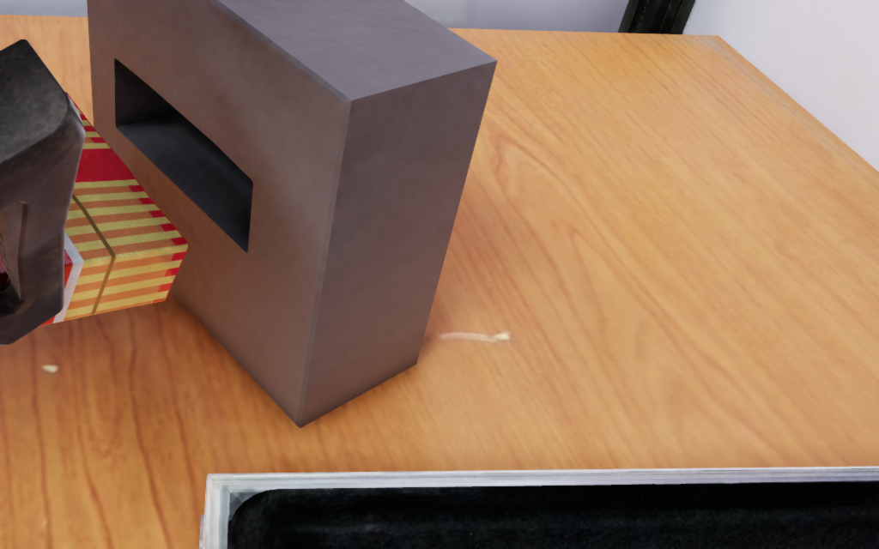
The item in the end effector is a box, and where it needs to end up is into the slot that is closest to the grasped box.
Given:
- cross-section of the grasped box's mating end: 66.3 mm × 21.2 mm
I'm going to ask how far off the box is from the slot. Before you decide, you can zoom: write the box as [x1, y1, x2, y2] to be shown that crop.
[0, 0, 400, 400]
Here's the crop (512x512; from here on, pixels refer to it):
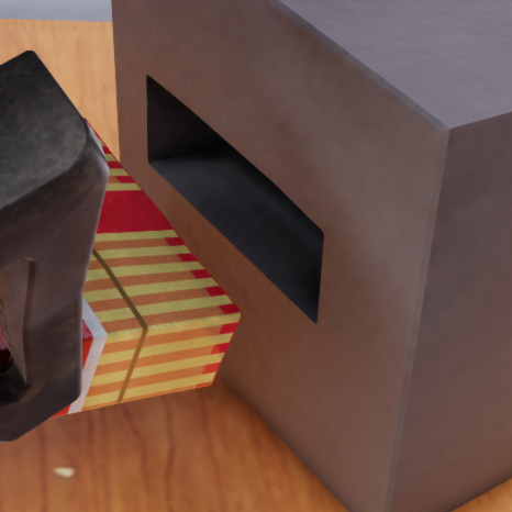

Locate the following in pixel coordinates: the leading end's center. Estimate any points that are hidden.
[148, 245]

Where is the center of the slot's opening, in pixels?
[227, 192]

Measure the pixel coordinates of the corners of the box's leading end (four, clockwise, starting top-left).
[85, 113], [246, 312], [213, 385], [62, 188]

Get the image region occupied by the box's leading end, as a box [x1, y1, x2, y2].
[62, 113, 246, 385]

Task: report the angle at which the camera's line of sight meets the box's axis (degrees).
58°

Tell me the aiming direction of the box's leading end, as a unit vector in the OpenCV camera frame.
[0.61, -0.15, 0.78]

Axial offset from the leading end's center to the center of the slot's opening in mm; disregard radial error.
18.2 mm

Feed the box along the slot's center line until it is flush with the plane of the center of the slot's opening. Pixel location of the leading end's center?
[223, 223]

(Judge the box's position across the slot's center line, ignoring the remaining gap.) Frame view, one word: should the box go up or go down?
up

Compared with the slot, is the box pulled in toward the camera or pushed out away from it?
Pushed out

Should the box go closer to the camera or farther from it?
Closer

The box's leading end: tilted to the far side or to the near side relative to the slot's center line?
Far side

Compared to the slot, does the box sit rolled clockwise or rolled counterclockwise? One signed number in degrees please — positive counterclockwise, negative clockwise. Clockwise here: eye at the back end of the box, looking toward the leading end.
-9

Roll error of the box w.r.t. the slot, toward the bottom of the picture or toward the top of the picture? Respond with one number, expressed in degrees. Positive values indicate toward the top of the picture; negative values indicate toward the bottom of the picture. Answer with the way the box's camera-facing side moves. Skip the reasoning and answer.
-9

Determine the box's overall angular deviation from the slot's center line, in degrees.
15°
